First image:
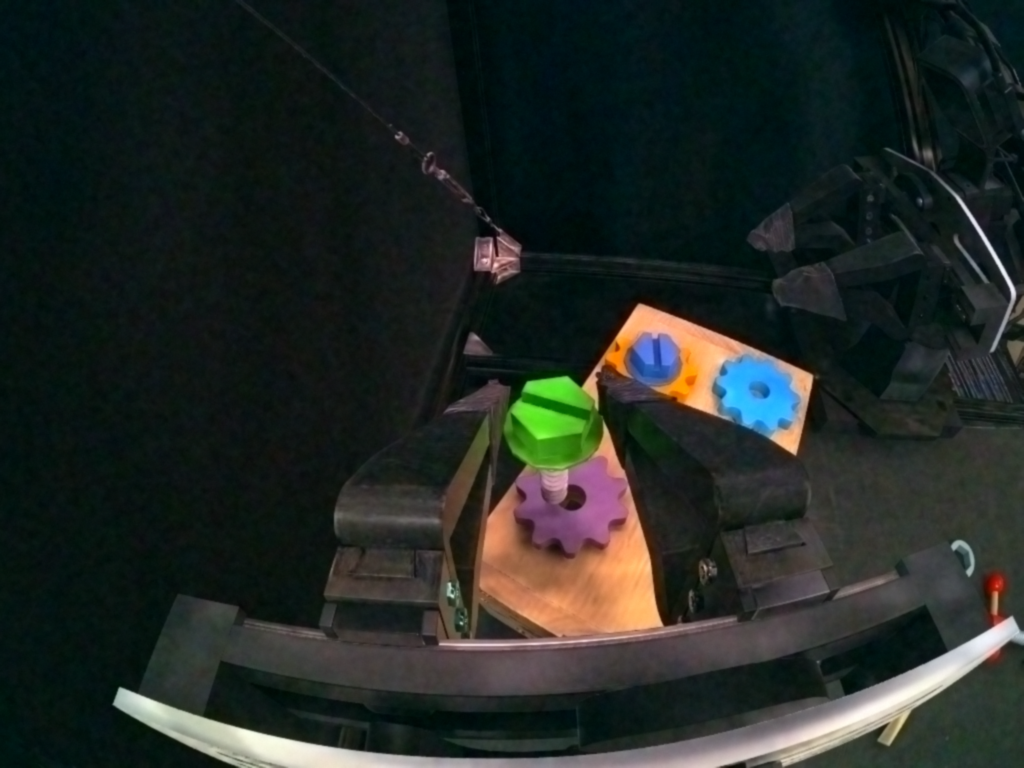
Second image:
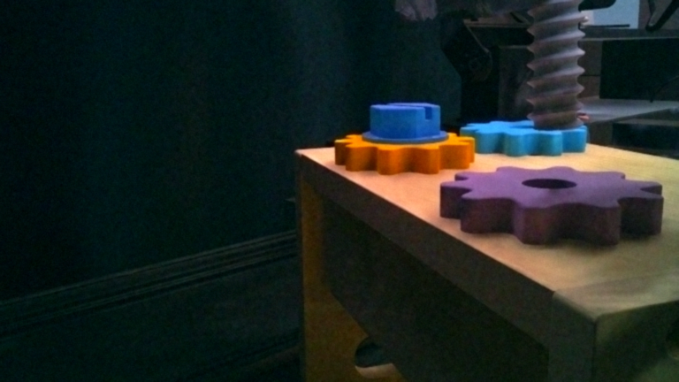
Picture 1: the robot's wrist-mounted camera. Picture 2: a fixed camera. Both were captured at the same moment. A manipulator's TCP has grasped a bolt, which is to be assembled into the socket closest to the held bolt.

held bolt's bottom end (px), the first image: (554, 493)
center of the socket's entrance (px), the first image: (571, 497)
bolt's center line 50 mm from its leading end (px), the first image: (553, 424)
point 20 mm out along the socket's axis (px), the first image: (572, 477)
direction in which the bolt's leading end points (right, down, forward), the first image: [0.08, 0.65, 0.75]
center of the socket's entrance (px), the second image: (548, 183)
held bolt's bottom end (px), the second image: (557, 129)
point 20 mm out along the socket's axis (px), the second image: (552, 104)
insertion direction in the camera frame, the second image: [0.02, 0.98, 0.21]
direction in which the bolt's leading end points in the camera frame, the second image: [0.05, 0.98, 0.18]
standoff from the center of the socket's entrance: 14.8 mm
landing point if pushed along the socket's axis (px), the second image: (554, 191)
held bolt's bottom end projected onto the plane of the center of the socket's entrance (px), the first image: (554, 507)
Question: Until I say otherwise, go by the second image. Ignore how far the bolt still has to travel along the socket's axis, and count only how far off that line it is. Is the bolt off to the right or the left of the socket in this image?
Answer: The right
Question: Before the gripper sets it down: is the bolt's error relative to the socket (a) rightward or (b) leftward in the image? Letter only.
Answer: a
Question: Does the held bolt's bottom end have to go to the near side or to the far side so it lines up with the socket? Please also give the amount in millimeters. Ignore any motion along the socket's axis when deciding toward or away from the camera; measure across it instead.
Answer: far side, 9.2 mm
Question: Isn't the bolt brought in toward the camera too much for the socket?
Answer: Yes
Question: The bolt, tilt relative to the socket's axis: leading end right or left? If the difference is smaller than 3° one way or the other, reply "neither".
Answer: neither
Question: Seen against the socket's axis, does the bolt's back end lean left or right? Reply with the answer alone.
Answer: left
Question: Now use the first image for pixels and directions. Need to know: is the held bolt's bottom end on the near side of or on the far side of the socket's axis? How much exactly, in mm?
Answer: near side, 5.3 mm
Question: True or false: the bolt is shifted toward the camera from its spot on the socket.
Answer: True
